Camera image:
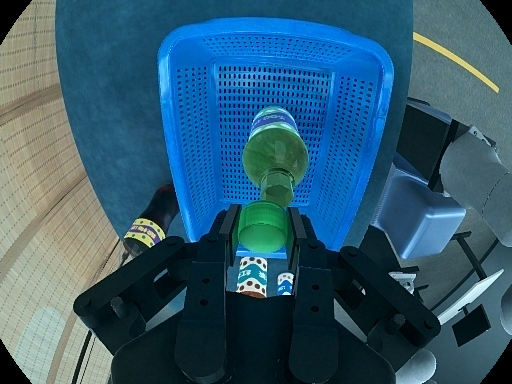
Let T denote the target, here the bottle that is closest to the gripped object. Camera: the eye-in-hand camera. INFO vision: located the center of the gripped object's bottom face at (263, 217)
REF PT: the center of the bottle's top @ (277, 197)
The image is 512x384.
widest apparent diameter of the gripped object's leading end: 47 px
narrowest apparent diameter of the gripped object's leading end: 33 px
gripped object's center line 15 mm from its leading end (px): (262, 235)
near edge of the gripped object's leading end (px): (263, 199)
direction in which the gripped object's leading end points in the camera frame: [0.07, -0.62, 0.78]
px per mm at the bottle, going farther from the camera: 1.1
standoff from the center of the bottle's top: 24.0 mm
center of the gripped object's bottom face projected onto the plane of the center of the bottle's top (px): (264, 196)
